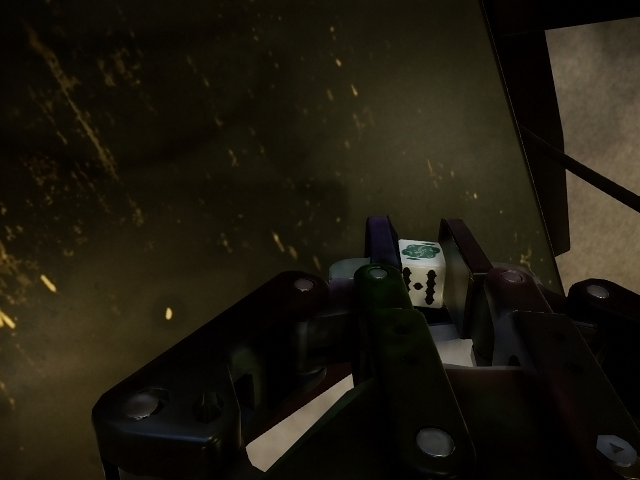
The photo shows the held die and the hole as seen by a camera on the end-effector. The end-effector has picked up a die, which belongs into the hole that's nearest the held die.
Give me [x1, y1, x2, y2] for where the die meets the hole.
[330, 210, 470, 350]
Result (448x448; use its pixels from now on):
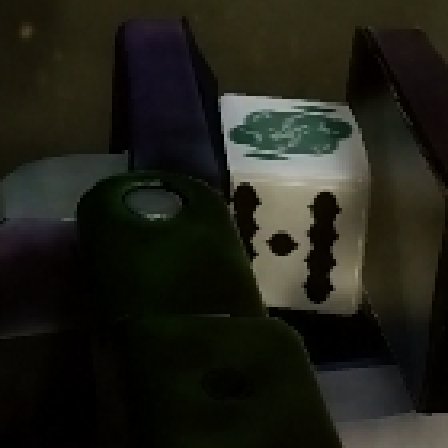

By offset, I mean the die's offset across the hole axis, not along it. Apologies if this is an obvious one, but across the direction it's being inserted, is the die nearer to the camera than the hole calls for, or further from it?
further

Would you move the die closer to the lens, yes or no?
Yes

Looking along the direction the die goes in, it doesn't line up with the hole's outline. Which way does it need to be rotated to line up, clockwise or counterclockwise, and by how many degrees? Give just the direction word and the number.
counterclockwise 26

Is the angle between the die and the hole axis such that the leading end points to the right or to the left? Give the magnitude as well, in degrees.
Left, 1°

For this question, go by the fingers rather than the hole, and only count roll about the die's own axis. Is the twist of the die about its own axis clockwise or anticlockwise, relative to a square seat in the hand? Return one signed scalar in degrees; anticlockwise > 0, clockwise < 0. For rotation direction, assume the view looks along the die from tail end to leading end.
-11

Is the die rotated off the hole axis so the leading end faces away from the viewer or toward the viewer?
Away

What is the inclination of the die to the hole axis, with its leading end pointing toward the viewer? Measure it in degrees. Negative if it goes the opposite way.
-10

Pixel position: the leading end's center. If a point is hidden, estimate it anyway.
(281, 268)

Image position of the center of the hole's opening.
(275, 327)

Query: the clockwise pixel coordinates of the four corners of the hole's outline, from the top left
(166, 301), (317, 286), (392, 356), (227, 373)

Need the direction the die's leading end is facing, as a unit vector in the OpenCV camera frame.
[0.01, 0.89, 0.46]

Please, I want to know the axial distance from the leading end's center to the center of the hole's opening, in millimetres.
4.6 mm

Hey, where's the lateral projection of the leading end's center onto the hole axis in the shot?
(277, 286)

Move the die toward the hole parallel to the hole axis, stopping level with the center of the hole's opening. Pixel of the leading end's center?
(278, 309)
